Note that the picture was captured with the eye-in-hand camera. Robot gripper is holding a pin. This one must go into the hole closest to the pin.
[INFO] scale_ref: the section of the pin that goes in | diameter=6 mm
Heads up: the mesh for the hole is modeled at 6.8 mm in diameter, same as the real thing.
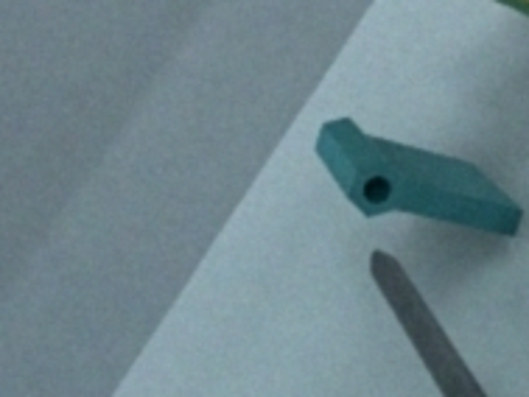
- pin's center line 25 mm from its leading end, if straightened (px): (409,305)
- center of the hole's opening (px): (377,190)

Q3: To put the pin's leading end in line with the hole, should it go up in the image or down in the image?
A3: up

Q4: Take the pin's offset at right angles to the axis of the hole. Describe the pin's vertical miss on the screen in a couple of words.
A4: Too far down

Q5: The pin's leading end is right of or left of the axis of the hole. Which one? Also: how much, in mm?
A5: 8.7 mm left

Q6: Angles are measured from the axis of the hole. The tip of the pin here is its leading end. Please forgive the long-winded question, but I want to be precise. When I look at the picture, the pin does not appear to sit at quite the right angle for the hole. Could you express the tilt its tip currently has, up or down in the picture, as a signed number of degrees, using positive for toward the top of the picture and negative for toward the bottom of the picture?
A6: +3°

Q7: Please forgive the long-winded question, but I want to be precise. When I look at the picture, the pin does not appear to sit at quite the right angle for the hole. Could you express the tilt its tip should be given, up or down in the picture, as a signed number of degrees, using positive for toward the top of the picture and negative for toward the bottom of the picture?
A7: -3°
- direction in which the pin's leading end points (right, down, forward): [-0.34, -0.39, 0.85]
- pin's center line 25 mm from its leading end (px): (411,311)

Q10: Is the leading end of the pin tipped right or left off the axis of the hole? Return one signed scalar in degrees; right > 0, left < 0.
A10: -1
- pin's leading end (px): (376,254)
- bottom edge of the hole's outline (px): (377,203)
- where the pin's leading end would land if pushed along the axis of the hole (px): (340,200)
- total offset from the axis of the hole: 8.8 mm
